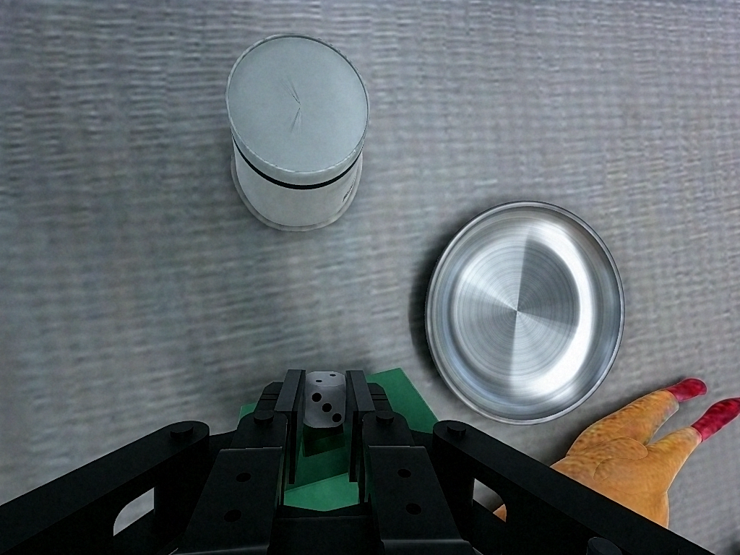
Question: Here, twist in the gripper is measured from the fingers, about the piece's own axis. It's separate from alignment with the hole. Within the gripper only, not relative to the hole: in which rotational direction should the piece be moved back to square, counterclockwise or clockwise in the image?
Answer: Clockwise
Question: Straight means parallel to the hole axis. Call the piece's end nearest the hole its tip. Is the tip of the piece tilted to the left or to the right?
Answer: The tip is tilted to the left.
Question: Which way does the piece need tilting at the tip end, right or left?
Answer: Right
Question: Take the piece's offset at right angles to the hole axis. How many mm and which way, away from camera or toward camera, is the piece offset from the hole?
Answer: 3.9 mm toward the camera.
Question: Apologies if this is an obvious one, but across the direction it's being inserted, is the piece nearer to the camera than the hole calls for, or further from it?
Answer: nearer
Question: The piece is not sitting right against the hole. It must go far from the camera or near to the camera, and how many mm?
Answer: Far from the camera, by 3.9 mm.
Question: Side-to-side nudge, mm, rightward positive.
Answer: 1.0 mm
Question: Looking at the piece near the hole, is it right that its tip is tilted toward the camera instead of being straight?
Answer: Yes
